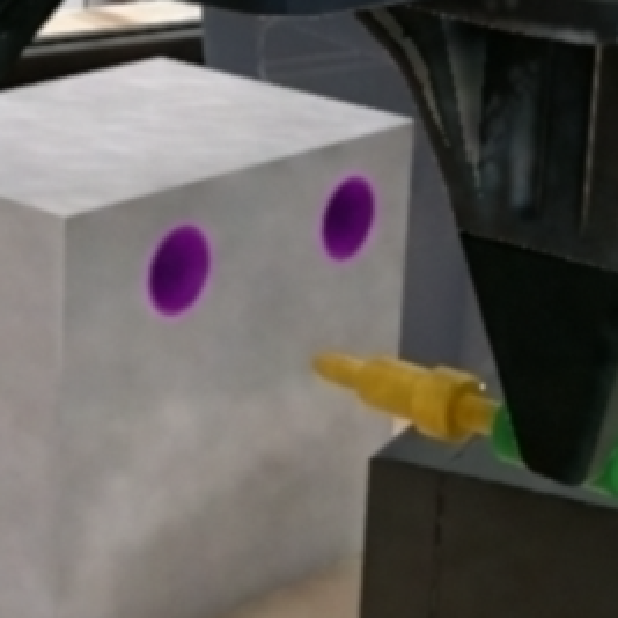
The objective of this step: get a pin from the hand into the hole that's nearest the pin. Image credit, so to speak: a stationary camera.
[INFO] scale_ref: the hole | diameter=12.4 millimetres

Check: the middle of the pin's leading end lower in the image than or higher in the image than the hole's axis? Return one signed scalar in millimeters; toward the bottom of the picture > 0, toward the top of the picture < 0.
7
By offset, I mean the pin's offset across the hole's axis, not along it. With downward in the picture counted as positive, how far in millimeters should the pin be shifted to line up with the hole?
-7 mm
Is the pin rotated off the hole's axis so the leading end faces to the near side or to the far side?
Far side
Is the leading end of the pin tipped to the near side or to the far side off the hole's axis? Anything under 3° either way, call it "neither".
Far side
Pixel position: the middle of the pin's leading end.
(316, 362)
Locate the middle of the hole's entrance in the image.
(179, 270)
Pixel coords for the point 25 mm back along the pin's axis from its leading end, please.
(448, 404)
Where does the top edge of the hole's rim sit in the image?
(192, 231)
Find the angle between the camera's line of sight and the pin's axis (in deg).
49.3
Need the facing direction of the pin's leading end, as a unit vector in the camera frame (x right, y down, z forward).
[-0.69, -0.22, 0.69]
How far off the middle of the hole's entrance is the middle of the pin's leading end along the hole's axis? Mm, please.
29 mm
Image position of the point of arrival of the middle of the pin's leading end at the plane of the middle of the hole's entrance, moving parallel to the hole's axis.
(170, 314)
